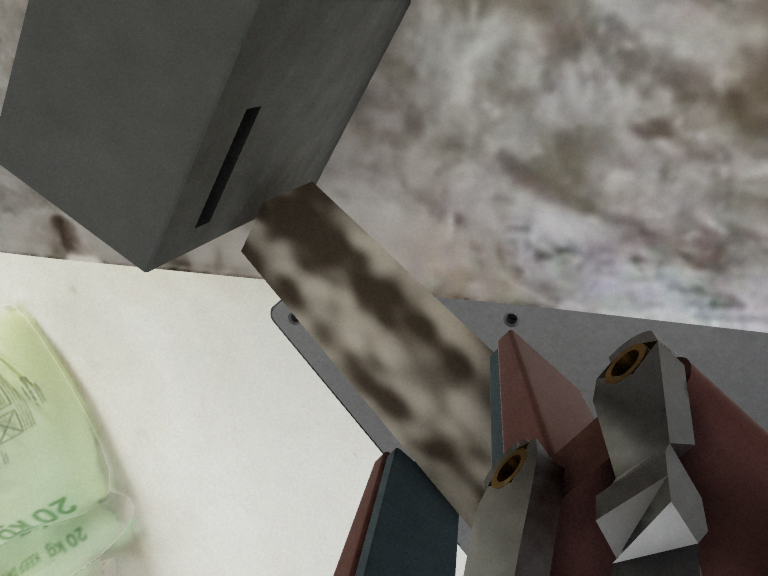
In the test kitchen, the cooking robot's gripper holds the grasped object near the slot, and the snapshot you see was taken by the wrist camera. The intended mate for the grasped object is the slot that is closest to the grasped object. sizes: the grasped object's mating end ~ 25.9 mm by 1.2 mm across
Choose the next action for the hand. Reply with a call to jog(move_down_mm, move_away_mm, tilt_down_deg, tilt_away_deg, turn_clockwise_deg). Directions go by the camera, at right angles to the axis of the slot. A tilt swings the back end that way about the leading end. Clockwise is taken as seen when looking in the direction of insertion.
jog(-1.3, -20.8, -11, 6, -28)
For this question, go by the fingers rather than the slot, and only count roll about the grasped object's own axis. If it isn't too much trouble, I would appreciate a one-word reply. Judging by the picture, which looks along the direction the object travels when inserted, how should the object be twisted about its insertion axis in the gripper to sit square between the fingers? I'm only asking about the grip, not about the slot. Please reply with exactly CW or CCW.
CCW
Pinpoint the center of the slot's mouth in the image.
[226, 169]
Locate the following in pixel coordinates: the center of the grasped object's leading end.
[263, 202]
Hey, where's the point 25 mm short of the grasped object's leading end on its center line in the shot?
[332, 275]
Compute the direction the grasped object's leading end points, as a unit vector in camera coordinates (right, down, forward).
[-0.68, -0.71, 0.20]
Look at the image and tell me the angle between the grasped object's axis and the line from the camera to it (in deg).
67°
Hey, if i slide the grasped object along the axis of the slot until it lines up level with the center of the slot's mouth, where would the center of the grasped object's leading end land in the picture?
[250, 192]
